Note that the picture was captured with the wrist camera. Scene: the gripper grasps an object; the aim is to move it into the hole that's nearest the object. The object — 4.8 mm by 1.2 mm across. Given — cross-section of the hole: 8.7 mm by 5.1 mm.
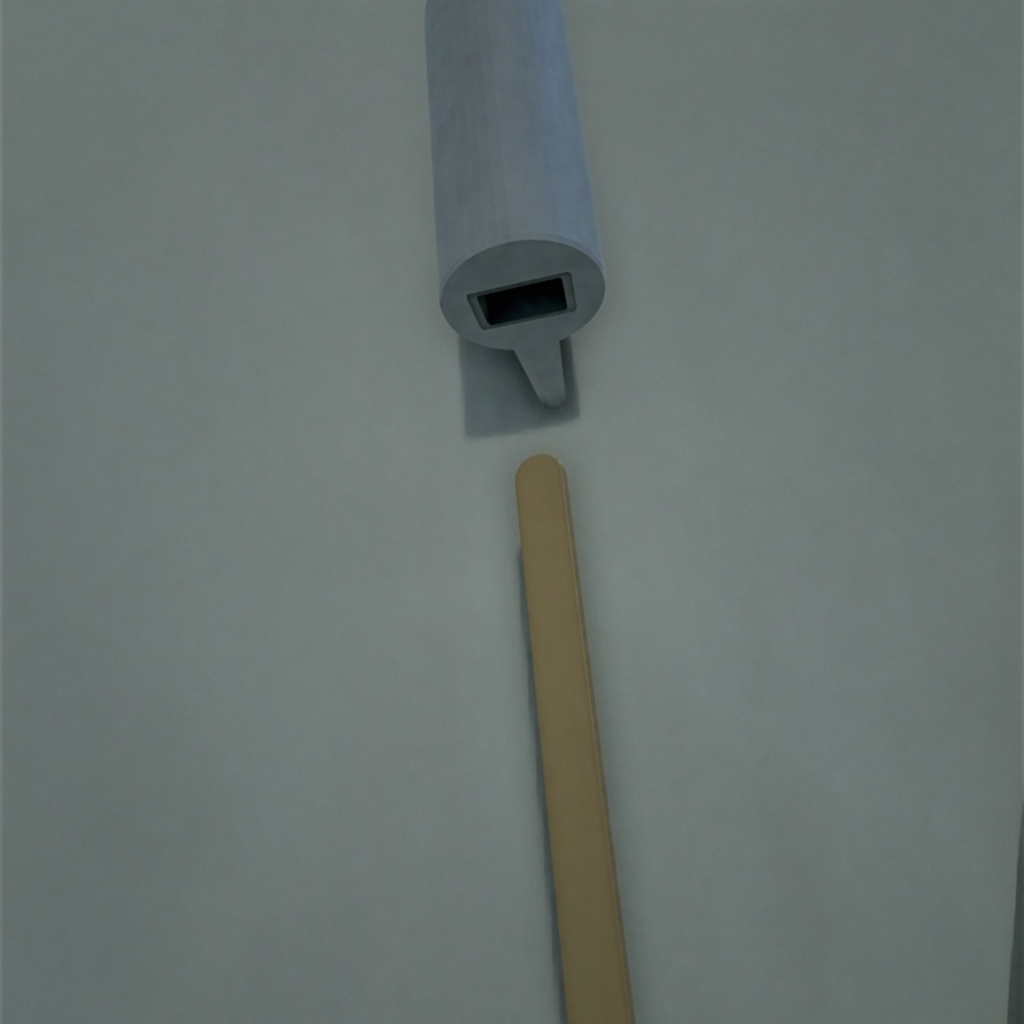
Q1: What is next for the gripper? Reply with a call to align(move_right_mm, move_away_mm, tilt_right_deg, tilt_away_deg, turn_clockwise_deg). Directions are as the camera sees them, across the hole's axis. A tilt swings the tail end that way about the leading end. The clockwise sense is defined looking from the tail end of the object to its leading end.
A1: align(0.1, 0.1, 0, 0, 13)
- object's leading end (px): x=538, y=456
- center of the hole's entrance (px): x=523, y=302
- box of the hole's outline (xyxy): [475, 277, 567, 325]
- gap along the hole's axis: 17.0 mm
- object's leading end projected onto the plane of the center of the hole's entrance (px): x=521, y=302
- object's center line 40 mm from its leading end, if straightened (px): x=591, y=964
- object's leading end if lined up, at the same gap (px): x=539, y=456
